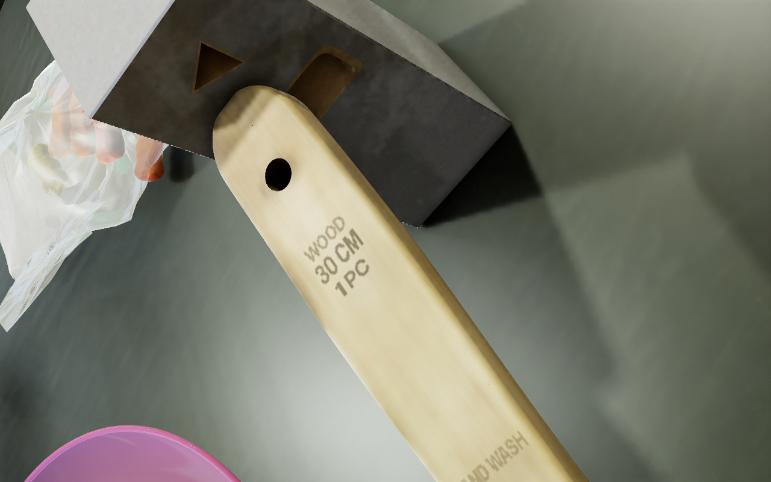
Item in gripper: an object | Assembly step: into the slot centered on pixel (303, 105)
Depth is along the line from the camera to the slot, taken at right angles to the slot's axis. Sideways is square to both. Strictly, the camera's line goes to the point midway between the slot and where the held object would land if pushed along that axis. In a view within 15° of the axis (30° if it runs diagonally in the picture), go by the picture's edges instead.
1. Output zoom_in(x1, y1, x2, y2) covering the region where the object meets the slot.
zoom_in(40, 0, 520, 480)
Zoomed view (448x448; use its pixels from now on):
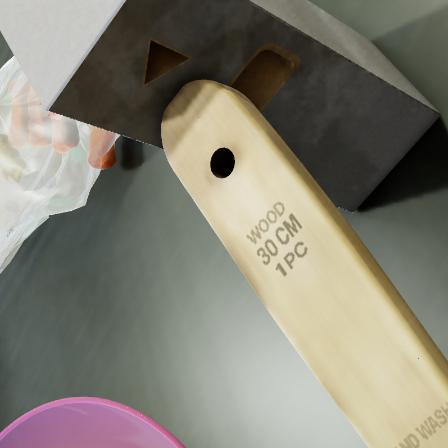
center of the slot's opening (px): [245, 98]
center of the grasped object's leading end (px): [184, 98]
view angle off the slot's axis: 48.7°
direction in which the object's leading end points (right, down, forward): [-0.54, -0.72, 0.44]
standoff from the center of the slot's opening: 3.5 mm
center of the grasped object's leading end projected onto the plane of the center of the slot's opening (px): [177, 89]
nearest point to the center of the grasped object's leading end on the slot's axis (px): [252, 107]
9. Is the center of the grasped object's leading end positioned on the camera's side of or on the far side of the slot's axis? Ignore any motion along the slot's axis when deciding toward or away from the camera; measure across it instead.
camera's side
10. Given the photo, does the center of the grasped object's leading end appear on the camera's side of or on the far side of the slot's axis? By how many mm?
camera's side, 16.0 mm
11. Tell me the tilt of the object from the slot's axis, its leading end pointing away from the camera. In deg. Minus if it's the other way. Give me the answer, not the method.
-5.2
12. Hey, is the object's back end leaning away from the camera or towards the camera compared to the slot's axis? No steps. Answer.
away
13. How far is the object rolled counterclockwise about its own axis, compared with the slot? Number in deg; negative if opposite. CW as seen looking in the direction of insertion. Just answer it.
+1.1
